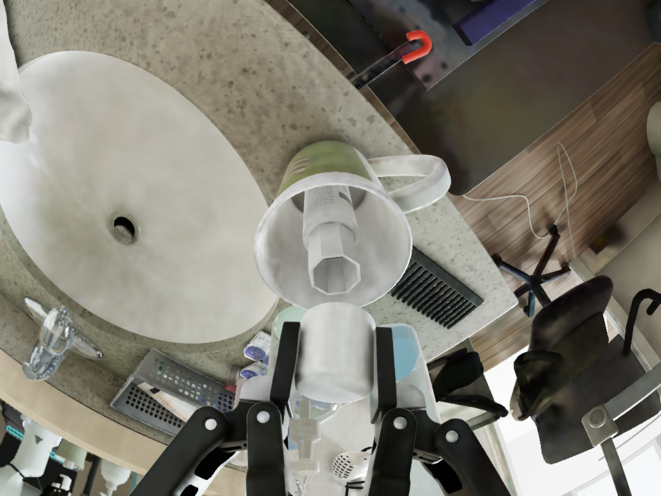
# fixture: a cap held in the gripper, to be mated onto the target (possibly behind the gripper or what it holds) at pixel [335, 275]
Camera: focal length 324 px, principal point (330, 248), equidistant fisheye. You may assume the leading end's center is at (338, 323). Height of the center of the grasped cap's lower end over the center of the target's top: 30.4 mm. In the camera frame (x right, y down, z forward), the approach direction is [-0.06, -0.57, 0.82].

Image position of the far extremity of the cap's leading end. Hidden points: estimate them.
(341, 342)
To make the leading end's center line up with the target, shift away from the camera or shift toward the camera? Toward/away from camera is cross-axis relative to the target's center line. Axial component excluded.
Toward
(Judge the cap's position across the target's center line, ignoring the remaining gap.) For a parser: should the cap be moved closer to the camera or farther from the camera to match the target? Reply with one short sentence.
It should be moved closer to the camera.
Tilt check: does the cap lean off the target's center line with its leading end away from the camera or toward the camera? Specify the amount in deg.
6.3° toward
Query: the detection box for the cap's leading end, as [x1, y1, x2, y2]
[302, 300, 375, 342]
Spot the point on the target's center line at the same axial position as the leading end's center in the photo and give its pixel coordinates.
(339, 317)
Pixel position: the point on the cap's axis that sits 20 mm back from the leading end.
(335, 360)
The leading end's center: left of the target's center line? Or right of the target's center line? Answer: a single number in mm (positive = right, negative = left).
-0.8
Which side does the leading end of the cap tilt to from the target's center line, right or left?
Right
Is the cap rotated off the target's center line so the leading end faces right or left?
Right
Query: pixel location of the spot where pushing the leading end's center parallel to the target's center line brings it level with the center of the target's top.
(334, 281)
